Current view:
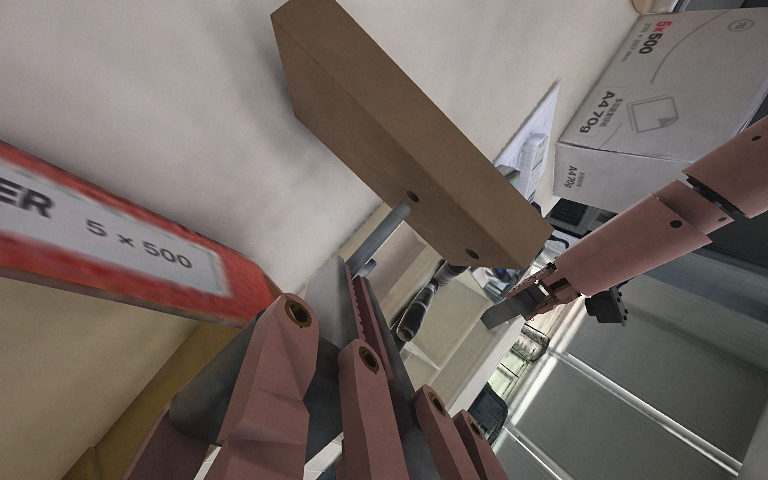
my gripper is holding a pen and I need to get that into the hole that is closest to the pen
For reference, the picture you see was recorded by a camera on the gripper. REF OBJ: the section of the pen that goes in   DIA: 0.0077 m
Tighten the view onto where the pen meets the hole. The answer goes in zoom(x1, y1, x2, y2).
zoom(340, 180, 440, 280)
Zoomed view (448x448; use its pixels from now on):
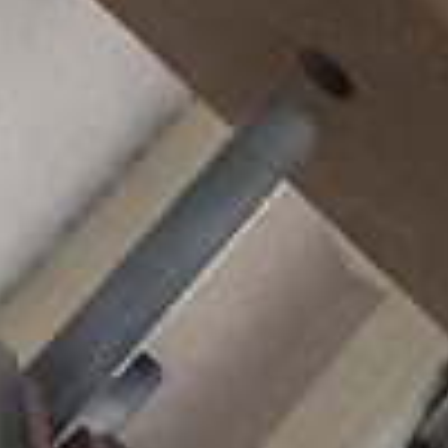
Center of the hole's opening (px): [326, 74]
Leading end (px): [294, 114]
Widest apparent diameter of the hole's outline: 75 px
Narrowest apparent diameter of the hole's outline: 29 px
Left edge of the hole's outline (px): [298, 48]
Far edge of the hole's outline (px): [316, 84]
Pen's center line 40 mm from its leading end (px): [53, 387]
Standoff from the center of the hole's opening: 6.2 mm
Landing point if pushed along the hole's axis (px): [329, 75]
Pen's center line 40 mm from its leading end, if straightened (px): [51, 386]

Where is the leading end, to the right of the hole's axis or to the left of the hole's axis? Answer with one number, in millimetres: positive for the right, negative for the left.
0.4

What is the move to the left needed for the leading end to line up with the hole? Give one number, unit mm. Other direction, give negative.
0.4

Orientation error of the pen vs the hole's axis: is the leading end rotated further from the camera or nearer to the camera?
Nearer
